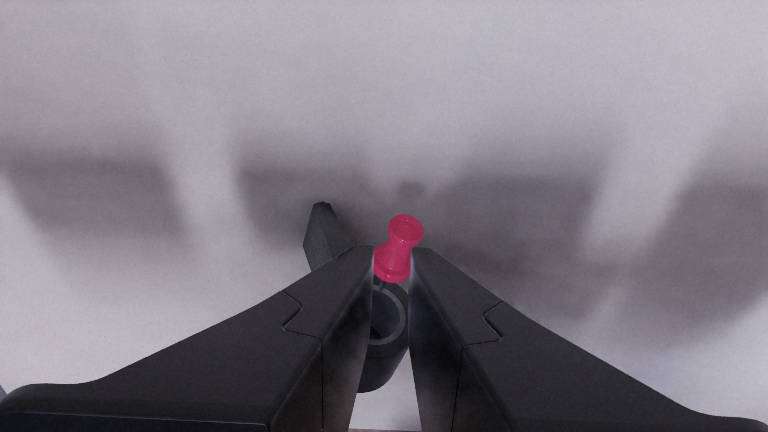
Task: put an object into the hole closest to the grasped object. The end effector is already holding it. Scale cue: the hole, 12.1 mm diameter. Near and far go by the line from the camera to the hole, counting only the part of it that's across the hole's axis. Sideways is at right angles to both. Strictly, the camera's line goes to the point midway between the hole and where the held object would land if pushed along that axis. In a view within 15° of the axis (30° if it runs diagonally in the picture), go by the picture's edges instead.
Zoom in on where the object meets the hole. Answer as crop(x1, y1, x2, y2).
crop(290, 170, 470, 350)
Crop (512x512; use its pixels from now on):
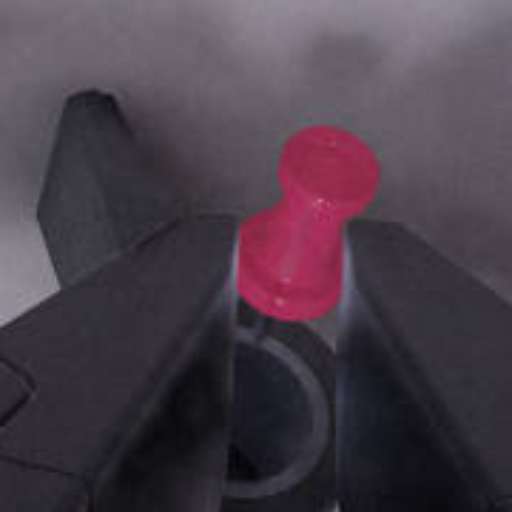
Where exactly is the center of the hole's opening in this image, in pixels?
(233, 408)
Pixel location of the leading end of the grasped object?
(251, 352)
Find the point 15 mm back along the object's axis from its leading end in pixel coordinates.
(301, 236)
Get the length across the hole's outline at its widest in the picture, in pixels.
164
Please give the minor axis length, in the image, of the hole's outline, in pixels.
137
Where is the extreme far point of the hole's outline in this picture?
(261, 347)
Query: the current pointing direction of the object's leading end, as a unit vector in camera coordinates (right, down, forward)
[-0.24, 0.63, 0.74]
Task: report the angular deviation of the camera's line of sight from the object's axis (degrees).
35
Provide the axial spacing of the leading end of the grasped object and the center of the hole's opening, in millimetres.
1.1
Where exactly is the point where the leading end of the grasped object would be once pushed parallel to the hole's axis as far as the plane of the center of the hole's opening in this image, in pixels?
(248, 360)
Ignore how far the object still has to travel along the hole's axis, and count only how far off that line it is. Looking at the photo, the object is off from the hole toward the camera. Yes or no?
No
